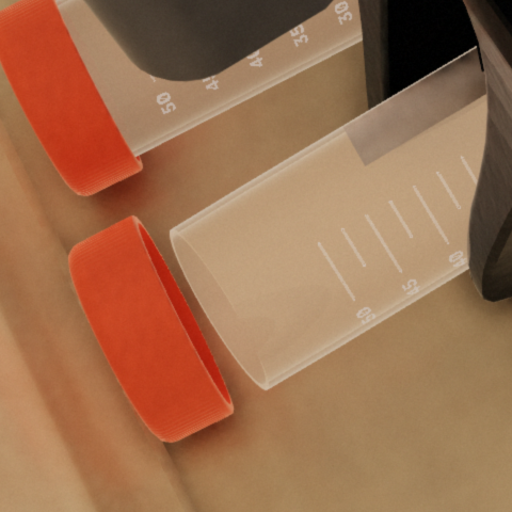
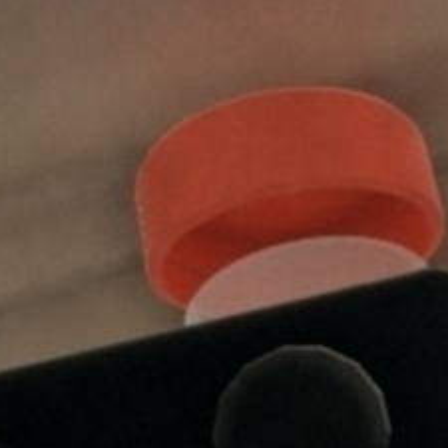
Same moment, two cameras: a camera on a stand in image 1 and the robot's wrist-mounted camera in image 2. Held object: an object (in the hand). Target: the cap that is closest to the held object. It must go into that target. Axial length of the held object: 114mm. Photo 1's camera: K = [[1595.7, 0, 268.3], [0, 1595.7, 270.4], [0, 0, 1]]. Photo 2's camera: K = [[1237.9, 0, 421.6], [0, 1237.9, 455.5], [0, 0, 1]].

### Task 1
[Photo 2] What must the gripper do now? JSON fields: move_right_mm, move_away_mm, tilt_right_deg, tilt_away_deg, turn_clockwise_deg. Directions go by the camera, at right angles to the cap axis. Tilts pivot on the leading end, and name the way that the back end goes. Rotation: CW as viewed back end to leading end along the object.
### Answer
{"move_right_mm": -0.4, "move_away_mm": -3.8, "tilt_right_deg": 0, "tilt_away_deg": 7, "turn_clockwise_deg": 0}
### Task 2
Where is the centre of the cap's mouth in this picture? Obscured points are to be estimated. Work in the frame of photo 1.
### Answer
[184, 313]
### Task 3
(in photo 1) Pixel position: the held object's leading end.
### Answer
[219, 309]
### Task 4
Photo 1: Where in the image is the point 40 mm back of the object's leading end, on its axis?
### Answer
[436, 179]
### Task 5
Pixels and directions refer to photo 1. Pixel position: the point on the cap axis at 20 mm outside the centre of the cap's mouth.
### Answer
[297, 255]
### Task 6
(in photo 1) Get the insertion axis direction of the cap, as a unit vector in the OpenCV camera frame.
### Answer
[-0.89, 0.45, 0.01]
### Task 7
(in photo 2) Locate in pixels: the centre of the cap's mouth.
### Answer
[298, 257]
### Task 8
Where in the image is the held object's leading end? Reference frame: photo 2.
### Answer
[312, 309]
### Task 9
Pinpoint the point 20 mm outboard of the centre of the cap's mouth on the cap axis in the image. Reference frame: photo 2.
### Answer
[331, 417]
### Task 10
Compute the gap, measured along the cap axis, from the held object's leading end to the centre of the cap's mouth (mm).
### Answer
5.1 mm
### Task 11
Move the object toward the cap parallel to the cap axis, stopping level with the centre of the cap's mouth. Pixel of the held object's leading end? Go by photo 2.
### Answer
[304, 270]
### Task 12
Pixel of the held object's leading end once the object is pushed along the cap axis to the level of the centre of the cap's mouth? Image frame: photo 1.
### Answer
[191, 323]
